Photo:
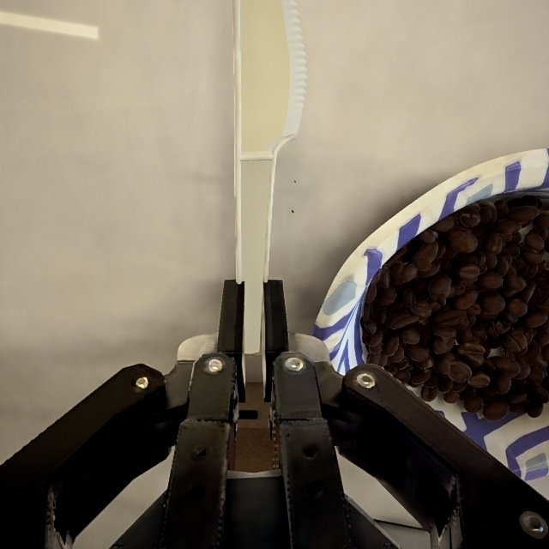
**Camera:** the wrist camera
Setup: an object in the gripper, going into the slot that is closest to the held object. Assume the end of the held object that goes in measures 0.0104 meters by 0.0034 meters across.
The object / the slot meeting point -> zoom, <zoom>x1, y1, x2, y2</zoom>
<zoom>160, 240, 400, 480</zoom>
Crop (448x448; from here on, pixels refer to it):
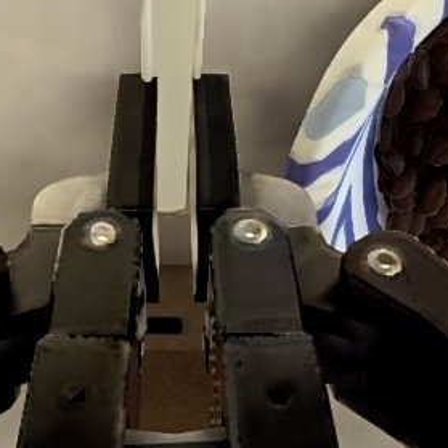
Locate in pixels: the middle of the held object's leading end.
(168, 214)
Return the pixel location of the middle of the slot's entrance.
(155, 325)
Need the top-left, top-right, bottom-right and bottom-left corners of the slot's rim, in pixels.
(129, 317), (182, 317), (182, 333), (128, 333)
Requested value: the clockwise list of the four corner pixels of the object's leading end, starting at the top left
(144, 210), (191, 207), (193, 218), (145, 220)
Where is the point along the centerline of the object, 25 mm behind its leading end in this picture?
(170, 121)
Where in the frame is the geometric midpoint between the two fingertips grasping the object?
(171, 115)
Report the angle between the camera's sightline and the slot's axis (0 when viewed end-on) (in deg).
45
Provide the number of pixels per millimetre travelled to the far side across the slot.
3.3
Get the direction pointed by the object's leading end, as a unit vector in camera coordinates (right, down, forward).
[-0.04, 0.79, 0.61]
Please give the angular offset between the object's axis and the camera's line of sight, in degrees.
43
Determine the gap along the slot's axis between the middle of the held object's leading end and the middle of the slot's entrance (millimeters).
35
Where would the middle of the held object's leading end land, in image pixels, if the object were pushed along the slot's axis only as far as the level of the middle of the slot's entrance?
(162, 338)
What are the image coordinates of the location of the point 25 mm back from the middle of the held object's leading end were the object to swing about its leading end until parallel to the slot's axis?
(173, 111)
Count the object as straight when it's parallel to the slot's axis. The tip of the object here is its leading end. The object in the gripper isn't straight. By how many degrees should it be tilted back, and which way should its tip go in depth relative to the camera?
8°, tip toward the camera
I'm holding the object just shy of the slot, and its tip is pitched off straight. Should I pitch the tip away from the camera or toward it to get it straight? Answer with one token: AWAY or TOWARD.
TOWARD
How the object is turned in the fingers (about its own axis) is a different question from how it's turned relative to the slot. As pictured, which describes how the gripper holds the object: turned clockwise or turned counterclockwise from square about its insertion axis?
It's held turned counterclockwise from square.
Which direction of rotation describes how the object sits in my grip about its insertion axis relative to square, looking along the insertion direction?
Counterclockwise
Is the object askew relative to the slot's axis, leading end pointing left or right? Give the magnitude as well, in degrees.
1 degree right
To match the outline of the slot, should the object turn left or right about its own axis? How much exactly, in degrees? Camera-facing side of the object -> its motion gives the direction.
4 degrees left
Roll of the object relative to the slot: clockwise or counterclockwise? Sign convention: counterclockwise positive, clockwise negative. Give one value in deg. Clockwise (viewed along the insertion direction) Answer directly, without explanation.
4
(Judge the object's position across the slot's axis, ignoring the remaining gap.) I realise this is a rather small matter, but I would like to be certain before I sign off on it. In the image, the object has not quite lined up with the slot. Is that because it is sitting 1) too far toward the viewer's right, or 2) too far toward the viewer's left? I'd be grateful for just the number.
1
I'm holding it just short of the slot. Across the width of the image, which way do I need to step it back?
To the left.
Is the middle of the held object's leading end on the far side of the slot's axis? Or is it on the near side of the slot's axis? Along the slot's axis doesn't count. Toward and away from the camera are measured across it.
Near side
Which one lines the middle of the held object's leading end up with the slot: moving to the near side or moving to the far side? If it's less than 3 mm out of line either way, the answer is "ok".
Far side
